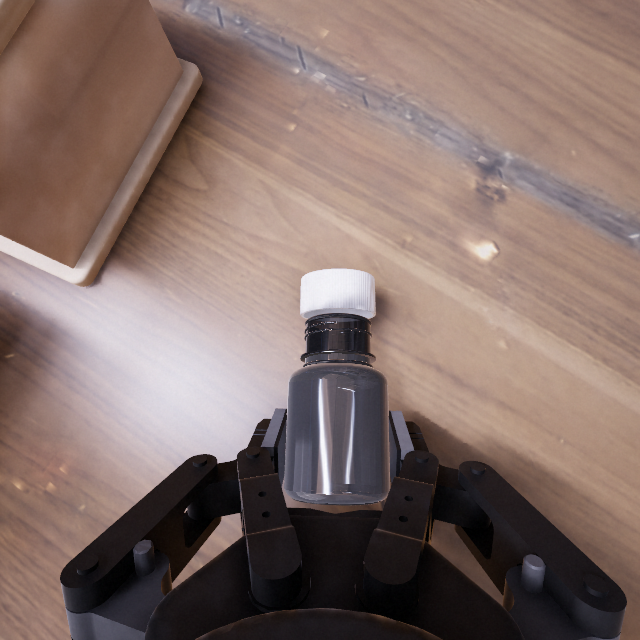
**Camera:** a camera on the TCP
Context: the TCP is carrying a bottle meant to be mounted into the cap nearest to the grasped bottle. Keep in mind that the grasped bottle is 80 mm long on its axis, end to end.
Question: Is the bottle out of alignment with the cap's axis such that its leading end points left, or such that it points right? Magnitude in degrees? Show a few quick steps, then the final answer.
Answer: Leading end at [338, 322]
50 mm back along its center line: [337, 427]
If it were straight, that would be at [338, 427]
The difference has a component of 1.0 px left
At about 2.17 px/mm, that's 1.0 / 2.17 = 0.5 mm
Its back end leans asin(0.5 / 50) = 1° that way, so its leading end points right
Answer: 1° right
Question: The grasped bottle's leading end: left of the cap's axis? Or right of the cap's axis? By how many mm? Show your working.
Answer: Leading end at [338, 322], cap at [337, 315]
Gap along the axis ≈ 3.1 mm
Pushed straight in, it lands at [338, 316]
Its miss has a component of 0.2 px right
Scale that way ≈ 2.04 px/mm
Offset = 0.2 / 2.04 = 0.1 mm
Answer: 0.1 mm right
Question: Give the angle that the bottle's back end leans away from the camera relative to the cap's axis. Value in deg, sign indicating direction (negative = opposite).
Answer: -6
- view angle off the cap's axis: 79°
